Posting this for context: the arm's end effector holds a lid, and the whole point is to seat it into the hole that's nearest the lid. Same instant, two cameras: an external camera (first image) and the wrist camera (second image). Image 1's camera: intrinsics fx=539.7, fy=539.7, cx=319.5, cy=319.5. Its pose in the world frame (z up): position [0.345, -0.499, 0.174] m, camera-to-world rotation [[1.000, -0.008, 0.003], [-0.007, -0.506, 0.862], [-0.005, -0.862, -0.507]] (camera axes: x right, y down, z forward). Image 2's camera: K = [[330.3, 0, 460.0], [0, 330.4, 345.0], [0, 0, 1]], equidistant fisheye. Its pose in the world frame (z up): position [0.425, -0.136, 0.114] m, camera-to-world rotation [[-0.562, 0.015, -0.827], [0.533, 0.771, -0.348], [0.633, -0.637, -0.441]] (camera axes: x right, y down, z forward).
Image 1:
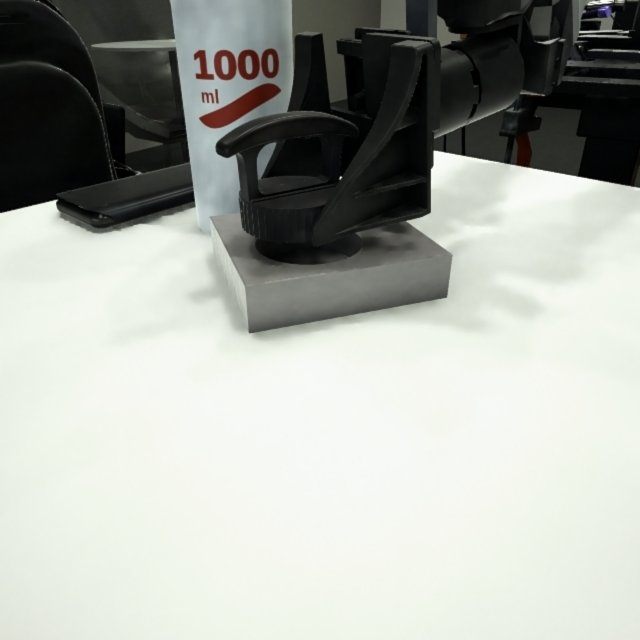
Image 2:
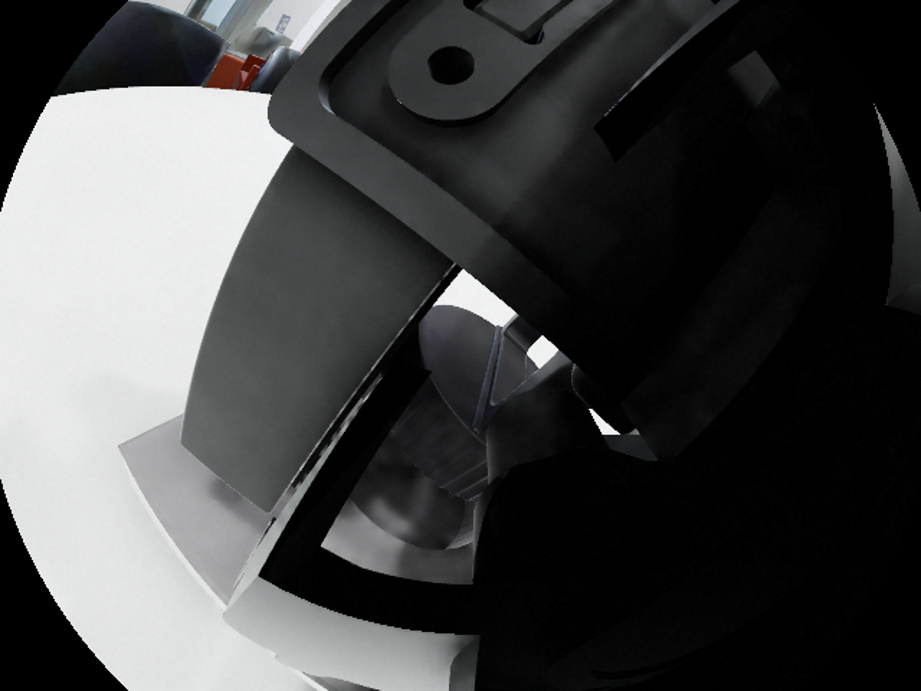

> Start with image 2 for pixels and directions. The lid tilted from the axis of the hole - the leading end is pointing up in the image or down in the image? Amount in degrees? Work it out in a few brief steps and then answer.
Leading end at (462, 416)
30 mm back along its center line: (522, 364)
If it were straight, that would be at (523, 365)
The difference has a component of 1.1 px up in the image
At about 3.16 px/mm, that's 1.1 / 3.16 = 0.3 mm
Its tail end leans asin(0.3 / 30) = 1° that way, so its leading end points down in the image
=> 1° down
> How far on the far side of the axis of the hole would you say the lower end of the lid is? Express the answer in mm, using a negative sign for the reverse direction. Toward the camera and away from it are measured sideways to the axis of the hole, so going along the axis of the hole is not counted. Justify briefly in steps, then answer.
Image 2: leading end at (462, 416), hole at (423, 449)
Image 1: leading end at (293, 223), hole at (309, 242)
Let g be the gap along the axis, d the offset away from image 2's camera, and s the offset downward in image 2
s ≈ -0.3 mm
In image 2 it looks 18.1 mm out along the axis: 0.73 g + 0.68 d = 18.1
In image 1 it looks -10.5 mm across the axis (right is positive): -0.98 d - 0.19 s = -10.5
Solving: g = 14.8 mm, d = 10.8 mm
=> 10.8
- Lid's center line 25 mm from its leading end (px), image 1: (291, 186)
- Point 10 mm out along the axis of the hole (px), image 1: (308, 228)
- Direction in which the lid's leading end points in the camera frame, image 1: [0.00, 0.86, 0.52]
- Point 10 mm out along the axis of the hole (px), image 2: (440, 436)
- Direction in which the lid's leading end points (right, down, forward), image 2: [-0.62, 0.64, 0.44]
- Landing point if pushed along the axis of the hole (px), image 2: (437, 436)
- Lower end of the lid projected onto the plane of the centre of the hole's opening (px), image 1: (293, 243)
